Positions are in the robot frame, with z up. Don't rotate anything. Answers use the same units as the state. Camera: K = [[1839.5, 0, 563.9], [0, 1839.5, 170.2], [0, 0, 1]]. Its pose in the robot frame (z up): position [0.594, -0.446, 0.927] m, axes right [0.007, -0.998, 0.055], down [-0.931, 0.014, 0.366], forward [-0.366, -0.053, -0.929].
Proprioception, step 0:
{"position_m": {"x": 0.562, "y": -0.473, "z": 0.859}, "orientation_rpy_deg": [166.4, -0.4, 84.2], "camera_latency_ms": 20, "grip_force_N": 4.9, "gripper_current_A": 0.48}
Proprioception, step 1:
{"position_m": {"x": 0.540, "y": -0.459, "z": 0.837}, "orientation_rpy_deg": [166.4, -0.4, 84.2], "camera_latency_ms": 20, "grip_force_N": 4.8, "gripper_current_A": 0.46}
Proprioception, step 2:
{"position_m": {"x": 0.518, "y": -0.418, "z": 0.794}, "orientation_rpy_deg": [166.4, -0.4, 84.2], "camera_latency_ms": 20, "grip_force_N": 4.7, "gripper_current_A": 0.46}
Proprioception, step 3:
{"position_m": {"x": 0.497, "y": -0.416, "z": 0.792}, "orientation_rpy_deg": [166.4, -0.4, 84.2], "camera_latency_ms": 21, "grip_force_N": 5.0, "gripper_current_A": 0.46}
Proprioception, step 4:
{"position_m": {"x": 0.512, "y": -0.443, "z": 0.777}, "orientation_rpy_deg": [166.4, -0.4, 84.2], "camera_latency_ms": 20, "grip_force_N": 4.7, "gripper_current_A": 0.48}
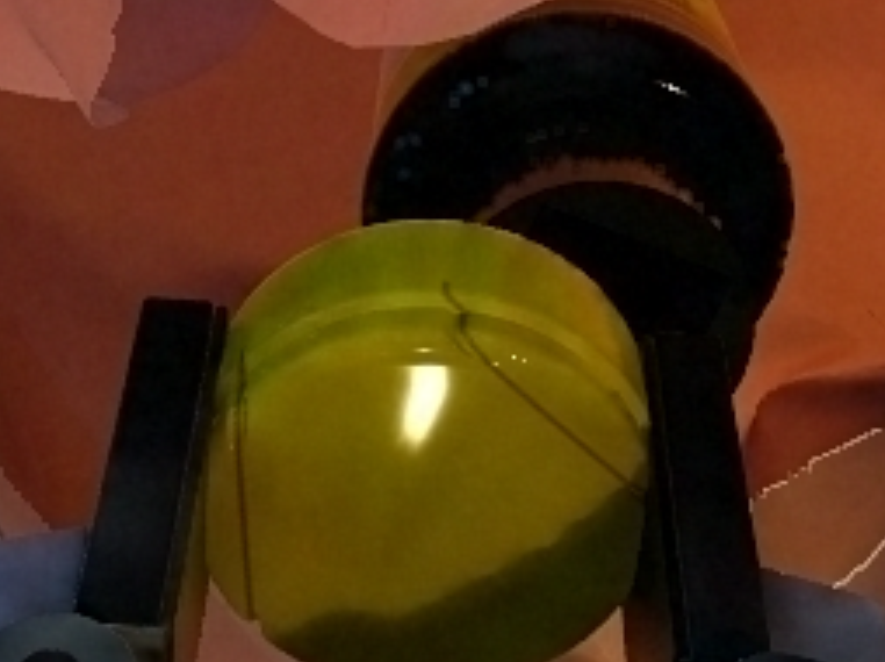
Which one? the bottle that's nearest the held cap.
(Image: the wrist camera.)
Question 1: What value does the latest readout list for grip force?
4.7 N
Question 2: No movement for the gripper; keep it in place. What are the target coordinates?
{"x": 0.512, "y": -0.443, "z": 0.777}
